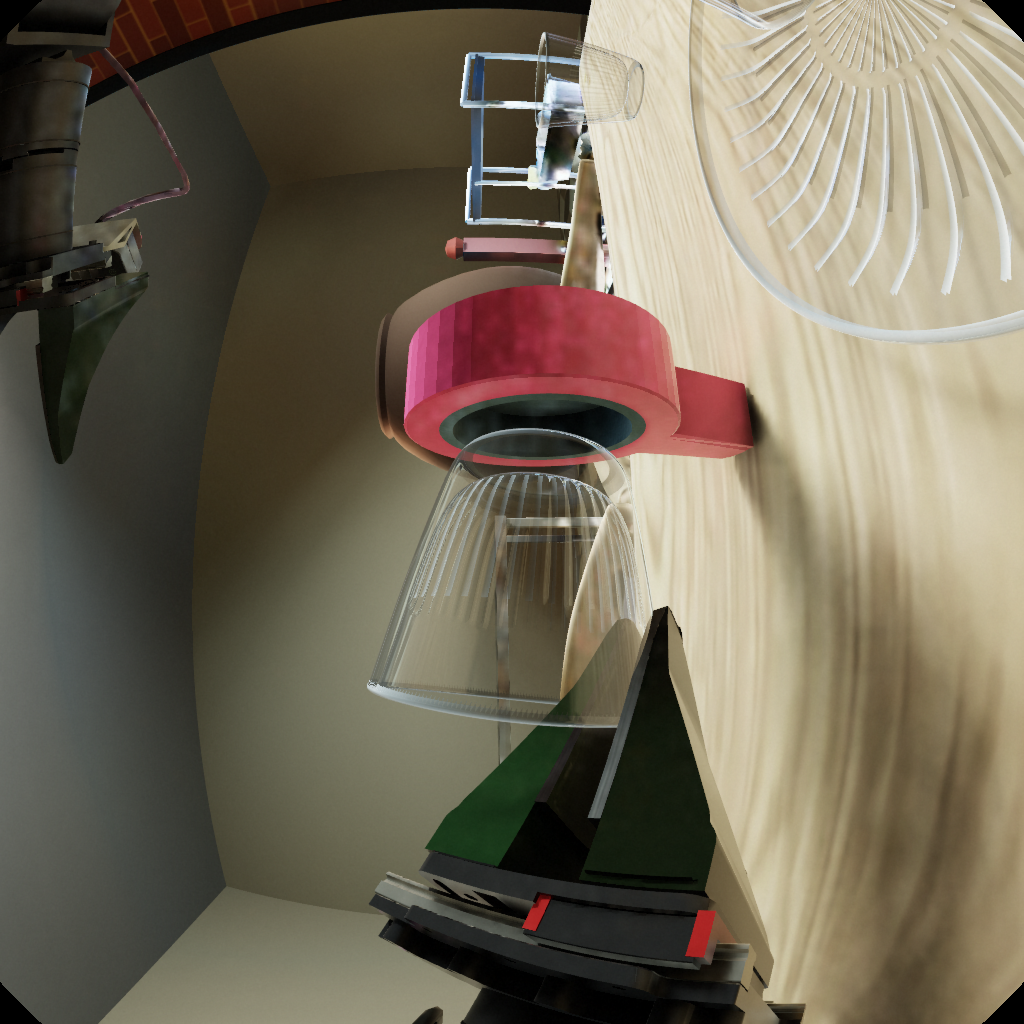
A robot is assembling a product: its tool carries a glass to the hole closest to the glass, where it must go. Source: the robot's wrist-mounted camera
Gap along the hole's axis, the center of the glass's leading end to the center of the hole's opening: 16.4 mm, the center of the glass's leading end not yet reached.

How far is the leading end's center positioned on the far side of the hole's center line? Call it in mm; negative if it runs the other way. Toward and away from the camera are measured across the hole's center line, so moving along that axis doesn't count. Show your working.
Leading end at (540, 467), hole at (542, 433)
Gap along the axis ≈ 16.4 mm
Pushed straight in, it lands at (539, 421)
Its miss has a component of 11.9 px toward the camera
Scale that way ≈ 0.9 px/mm
Offset = 11.9 / 0.9 = 13.2 mm
=> -13.2
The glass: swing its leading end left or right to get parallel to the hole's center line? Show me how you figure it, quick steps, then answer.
Leading end at (540, 467)
50 mm back along its center line: (526, 616)
If it were straight, that would be at (543, 618)
The difference has a component of 16.3 px left
At about 3.17 px/mm, that's 16.3 / 3.17 = 5.1 mm
Its tail end leans asin(5.1 / 50) = 6° that way, so its leading end points right
=> left
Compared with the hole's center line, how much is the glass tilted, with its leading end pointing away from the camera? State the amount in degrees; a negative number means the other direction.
11
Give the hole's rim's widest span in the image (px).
179 px
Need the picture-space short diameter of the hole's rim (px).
57 px
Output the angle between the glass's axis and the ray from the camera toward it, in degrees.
65°
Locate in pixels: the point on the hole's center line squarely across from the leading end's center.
(543, 476)
